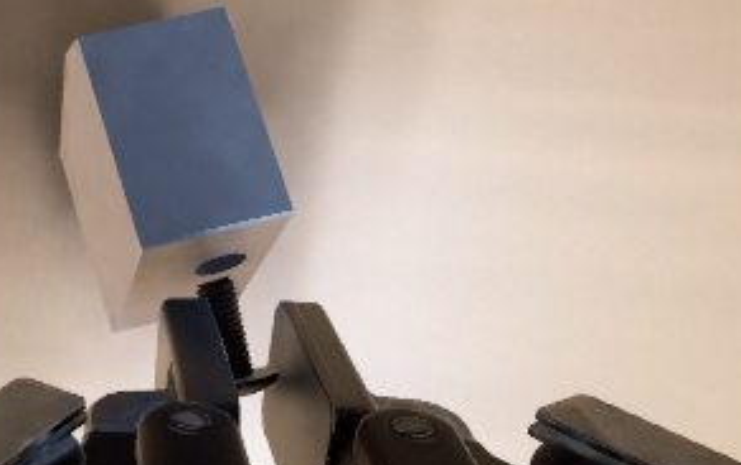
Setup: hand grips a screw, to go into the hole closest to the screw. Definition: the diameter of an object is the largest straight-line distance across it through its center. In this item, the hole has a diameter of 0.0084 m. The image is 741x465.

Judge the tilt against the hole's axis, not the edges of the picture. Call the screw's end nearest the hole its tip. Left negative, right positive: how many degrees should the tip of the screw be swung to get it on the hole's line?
-5°
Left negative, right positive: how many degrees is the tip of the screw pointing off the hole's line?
5°
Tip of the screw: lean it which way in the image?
Left
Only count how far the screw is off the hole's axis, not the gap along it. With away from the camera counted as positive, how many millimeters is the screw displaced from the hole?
-4 mm
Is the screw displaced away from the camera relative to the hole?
No
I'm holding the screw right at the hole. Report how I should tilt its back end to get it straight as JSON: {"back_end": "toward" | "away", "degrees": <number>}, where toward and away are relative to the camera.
{"back_end": "toward", "degrees": 18}
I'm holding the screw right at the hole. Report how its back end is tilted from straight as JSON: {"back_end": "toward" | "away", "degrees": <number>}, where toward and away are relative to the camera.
{"back_end": "away", "degrees": 18}
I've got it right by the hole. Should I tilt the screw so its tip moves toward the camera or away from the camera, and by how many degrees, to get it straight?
Tip away from the camera, 18°
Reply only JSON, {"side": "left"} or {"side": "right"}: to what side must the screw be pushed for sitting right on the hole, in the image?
{"side": "right"}
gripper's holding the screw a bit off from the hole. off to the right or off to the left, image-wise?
to the left
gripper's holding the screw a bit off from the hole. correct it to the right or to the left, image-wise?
to the right
